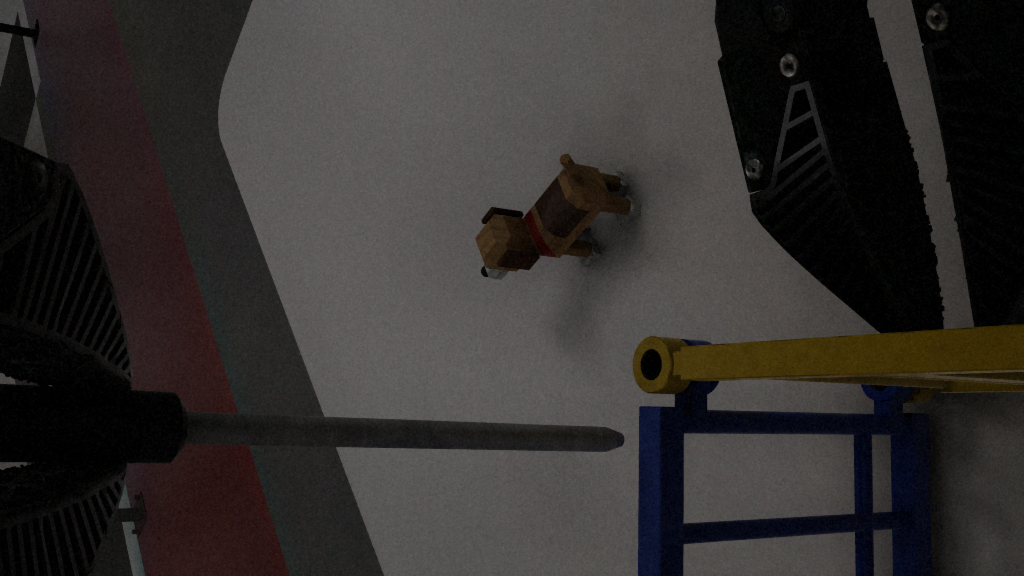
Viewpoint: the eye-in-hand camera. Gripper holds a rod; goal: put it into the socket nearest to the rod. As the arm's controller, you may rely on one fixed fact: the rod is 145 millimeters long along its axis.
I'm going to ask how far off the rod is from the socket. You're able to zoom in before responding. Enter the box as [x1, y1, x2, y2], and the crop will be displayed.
[450, 260, 750, 560]
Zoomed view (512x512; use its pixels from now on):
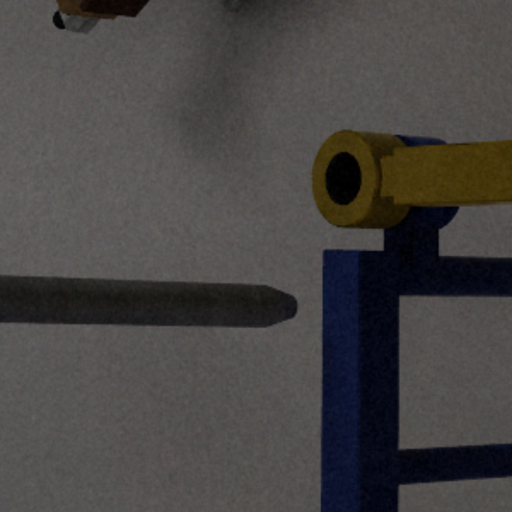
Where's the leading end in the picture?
(289, 306)
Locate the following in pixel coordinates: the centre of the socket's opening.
(343, 178)
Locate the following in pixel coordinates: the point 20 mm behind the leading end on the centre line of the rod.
(180, 303)
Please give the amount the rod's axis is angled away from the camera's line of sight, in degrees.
47.3
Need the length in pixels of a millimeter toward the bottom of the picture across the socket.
7.0
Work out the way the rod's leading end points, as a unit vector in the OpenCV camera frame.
[0.80, 0.10, 0.60]
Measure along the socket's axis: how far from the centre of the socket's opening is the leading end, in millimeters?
6.2 mm
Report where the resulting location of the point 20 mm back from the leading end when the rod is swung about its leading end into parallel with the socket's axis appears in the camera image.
(178, 306)
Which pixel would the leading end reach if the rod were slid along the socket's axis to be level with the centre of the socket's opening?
(322, 306)
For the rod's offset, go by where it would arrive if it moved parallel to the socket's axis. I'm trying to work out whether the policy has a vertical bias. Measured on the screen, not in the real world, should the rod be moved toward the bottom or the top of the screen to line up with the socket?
Top
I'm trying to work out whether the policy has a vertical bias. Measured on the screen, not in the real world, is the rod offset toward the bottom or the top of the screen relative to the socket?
Bottom
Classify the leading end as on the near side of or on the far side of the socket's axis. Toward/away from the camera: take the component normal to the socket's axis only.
Far side
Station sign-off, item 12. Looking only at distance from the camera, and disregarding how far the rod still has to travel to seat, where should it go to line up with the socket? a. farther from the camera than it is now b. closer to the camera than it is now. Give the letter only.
b
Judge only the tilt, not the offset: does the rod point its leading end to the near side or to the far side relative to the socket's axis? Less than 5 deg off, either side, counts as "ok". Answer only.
ok
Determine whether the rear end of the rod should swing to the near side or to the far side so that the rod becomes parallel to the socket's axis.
Far side
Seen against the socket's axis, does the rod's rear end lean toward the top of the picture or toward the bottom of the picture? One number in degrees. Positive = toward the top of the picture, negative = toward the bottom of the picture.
1.1
